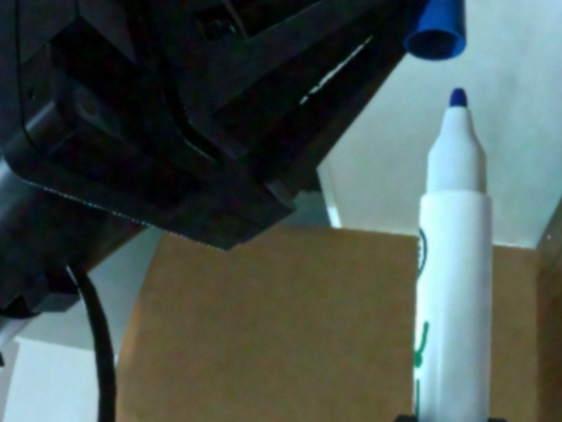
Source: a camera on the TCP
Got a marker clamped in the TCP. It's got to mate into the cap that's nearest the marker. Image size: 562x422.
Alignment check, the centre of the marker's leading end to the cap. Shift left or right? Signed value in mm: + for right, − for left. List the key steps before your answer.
Leading end at (458, 88), cap at (434, 45)
Gap along the axis ≈ 13.5 mm
Pushed straight in, it lands at (458, 41)
Its miss has a component of 23.8 px right
Scale that way ≈ 4.12 px/mm
Offset = 23.8 / 4.12 = 5.8 mm
=> -5.8
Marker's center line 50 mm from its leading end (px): (453, 304)
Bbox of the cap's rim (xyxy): [407, 29, 462, 59]
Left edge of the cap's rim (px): (407, 45)
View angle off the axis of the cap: 56°
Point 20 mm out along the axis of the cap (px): (433, 115)
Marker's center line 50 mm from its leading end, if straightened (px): (456, 304)
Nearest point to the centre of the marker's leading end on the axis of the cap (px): (433, 91)
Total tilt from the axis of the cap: 1°
